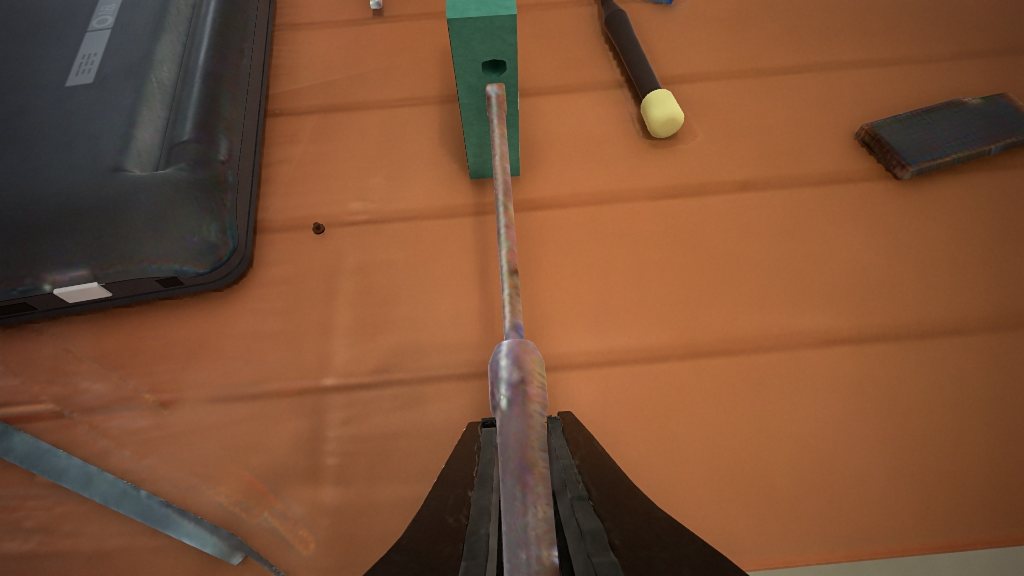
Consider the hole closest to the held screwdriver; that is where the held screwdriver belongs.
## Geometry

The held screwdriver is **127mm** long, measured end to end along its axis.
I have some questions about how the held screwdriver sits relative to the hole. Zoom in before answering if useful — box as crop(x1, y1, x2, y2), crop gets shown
crop(410, 0, 550, 140)
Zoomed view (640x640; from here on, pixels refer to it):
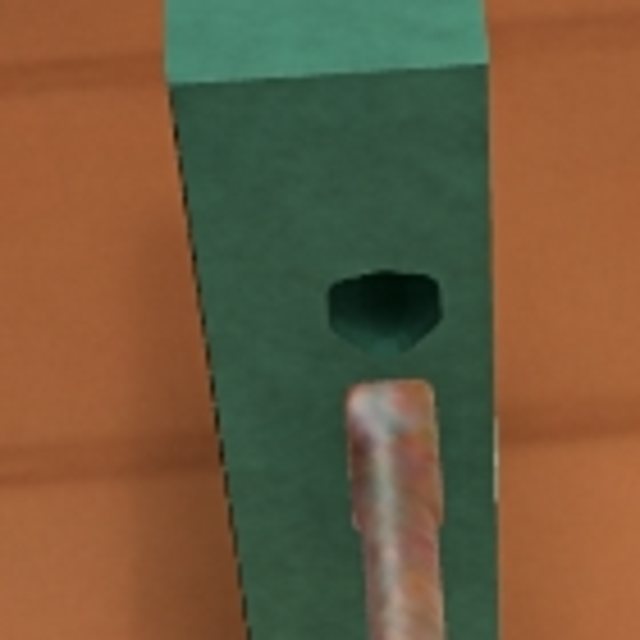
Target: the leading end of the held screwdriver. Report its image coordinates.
(389, 393)
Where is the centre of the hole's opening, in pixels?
(384, 314)
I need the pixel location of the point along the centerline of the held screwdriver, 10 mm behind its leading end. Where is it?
(398, 522)
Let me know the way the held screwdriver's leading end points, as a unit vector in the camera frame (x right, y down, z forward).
[-0.07, -0.90, 0.42]
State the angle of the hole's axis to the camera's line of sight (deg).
36°
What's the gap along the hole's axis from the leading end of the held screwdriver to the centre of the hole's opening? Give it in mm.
10 mm
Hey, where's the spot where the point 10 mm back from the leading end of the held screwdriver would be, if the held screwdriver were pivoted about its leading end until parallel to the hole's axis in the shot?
(397, 510)
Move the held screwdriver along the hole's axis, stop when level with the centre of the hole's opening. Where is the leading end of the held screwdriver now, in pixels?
(381, 288)
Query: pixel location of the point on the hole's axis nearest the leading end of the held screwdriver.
(392, 419)
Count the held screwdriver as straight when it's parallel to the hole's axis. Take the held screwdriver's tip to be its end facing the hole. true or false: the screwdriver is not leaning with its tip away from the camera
true
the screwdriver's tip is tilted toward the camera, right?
yes
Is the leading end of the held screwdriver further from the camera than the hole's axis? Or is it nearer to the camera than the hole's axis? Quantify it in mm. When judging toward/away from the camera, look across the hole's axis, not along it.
nearer, 2 mm
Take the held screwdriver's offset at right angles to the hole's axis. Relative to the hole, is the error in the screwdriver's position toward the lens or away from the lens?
Toward the lens
